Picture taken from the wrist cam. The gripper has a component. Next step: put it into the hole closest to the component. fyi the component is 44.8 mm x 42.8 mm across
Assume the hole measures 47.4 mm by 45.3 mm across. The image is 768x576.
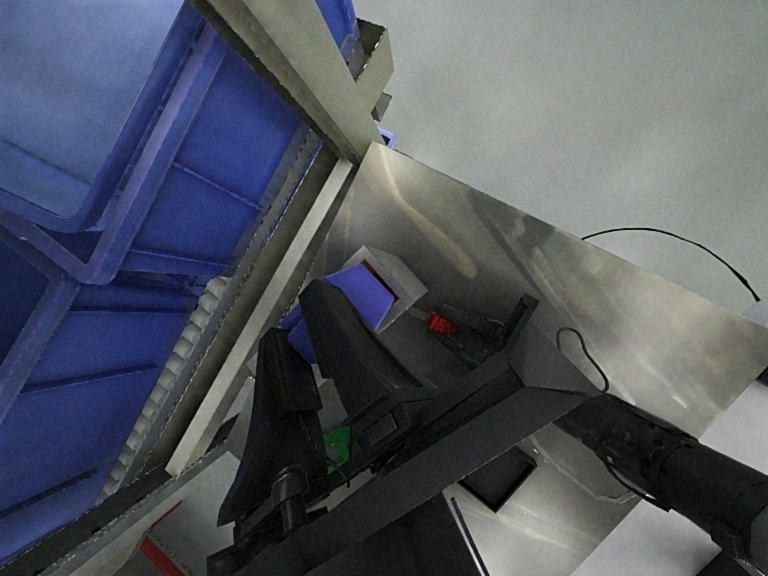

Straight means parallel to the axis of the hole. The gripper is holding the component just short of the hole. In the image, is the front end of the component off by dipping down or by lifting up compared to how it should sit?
up
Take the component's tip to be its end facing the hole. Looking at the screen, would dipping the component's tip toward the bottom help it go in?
Yes
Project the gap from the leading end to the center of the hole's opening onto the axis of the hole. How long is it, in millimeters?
Hard to tell at this size: about 1 to 23 mm. A closer look would help.
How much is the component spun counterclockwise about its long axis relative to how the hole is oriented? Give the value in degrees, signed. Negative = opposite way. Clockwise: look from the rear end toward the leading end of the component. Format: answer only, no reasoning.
0.6
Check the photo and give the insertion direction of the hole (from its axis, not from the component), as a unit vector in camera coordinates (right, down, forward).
[0.25, -0.05, 0.97]
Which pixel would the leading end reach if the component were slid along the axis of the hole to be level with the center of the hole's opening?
(362,297)
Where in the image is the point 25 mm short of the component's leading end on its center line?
(350,306)
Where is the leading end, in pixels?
(359,298)
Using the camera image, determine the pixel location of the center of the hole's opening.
(362,296)
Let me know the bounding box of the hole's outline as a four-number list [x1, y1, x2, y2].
[327, 258, 399, 333]
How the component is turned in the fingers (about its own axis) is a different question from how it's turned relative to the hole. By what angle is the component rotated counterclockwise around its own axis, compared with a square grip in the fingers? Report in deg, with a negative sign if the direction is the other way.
-0.5
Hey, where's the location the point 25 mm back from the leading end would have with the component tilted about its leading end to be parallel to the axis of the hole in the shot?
(348,301)
